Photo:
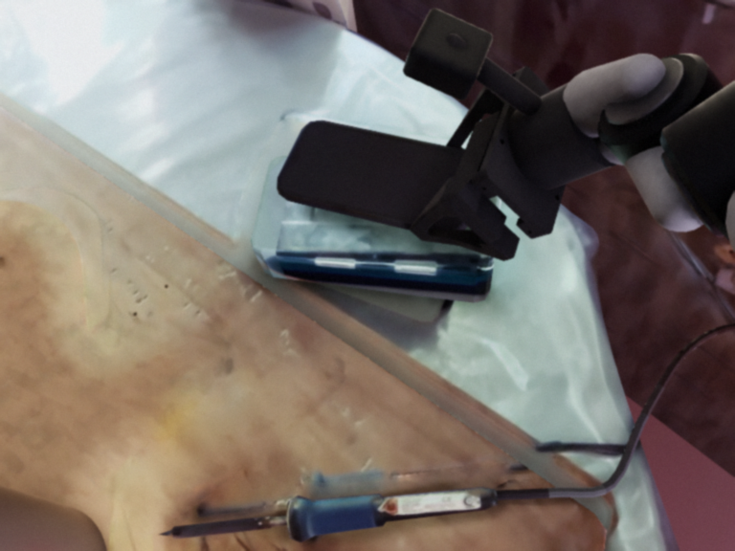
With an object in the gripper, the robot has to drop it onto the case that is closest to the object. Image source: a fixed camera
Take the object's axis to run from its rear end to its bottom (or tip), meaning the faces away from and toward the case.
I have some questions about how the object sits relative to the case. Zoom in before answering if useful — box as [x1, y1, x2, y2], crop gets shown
[160, 0, 590, 430]
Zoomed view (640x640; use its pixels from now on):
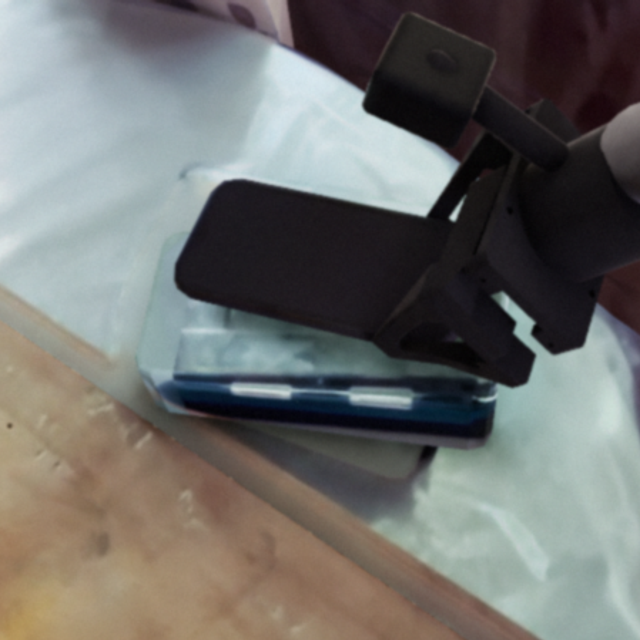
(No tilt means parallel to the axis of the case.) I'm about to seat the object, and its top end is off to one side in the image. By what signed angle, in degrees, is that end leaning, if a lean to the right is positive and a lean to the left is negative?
-2°
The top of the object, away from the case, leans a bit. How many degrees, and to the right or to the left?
2° to the left
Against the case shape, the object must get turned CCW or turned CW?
CCW
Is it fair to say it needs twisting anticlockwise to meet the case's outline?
Yes
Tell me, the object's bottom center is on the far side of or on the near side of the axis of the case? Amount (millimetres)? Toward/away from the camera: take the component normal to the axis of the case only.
8 mm to the far side
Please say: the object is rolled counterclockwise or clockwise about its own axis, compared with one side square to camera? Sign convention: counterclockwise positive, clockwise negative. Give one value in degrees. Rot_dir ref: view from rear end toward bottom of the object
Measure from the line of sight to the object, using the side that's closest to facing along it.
-29
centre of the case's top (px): (321, 313)
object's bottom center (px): (331, 267)
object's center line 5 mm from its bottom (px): (330, 261)
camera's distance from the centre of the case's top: 54.1 cm
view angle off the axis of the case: 33°
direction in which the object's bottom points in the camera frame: [0.13, 0.46, 0.88]
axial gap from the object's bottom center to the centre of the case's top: 29 mm
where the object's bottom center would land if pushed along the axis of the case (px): (335, 297)
